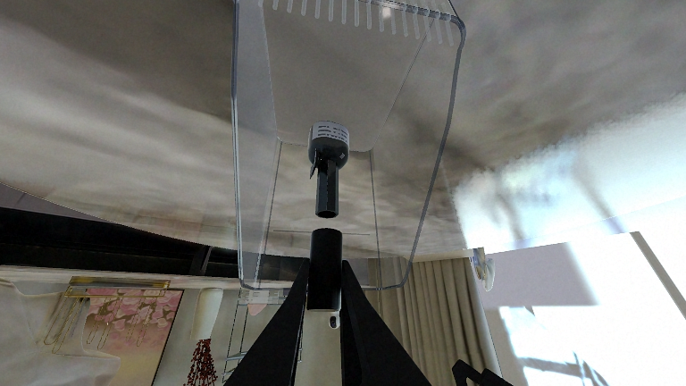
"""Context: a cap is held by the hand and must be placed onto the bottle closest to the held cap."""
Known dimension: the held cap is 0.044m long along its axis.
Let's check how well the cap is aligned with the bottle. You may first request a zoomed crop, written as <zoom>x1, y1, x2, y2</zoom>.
<zoom>250, 150, 410, 310</zoom>
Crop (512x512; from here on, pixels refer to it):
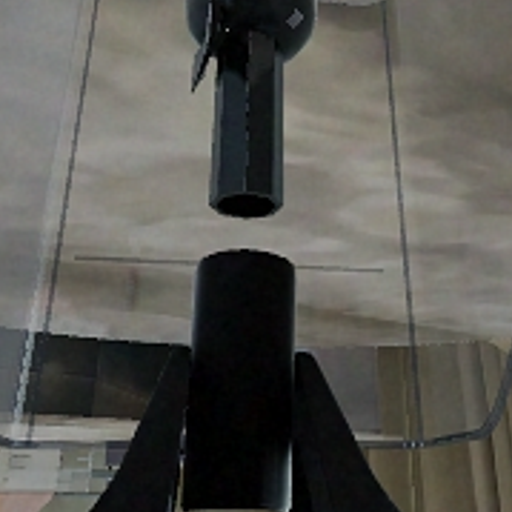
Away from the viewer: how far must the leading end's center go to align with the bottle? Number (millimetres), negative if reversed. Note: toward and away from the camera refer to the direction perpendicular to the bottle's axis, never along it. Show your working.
Leading end at (246, 269), bottle at (246, 206)
Gap along the axis ≈ 14.1 mm
Pushed straight on, it lands at (247, 205)
Its miss has a component of 0.8 px toward the viewer
Scale that way ≈ 1.75 px/mm
Offset = 0.8 / 1.75 = 0.5 mm
=> 0.5
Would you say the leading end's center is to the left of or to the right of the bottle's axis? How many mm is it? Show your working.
Leading end at (246, 269), bottle at (246, 206)
Gap along the axis ≈ 14.1 mm
Pushed straight on, it lands at (247, 205)
Its miss has a component of 1.3 px to the right
Scale that way ≈ 4.68 px/mm
Offset = 1.3 / 4.68 = 0.3 mm
=> right, 0.3 mm
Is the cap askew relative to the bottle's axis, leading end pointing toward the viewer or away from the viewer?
away
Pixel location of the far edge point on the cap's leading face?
(245, 288)
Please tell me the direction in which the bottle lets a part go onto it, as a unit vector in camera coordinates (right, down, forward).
[-0.01, -0.89, 0.46]
